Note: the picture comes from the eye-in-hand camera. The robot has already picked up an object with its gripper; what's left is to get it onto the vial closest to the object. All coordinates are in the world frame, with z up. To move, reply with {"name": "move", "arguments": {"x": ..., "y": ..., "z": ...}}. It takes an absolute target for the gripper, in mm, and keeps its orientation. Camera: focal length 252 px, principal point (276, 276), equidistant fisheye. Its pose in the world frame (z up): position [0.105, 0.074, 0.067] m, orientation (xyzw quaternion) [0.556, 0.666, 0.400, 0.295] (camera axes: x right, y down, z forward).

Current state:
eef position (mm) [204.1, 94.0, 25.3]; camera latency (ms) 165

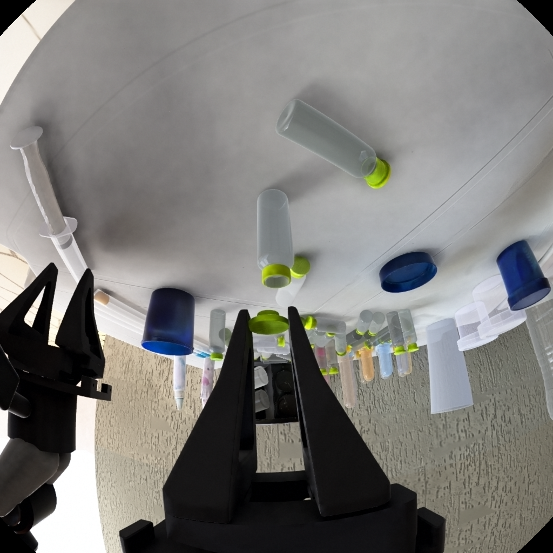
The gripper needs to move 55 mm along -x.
{"name": "move", "arguments": {"x": 149.1, "y": 94.0, "z": 25.3}}
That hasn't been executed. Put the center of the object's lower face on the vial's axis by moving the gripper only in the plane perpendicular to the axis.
{"name": "move", "arguments": {"x": 208.2, "y": 99.7, "z": 25.3}}
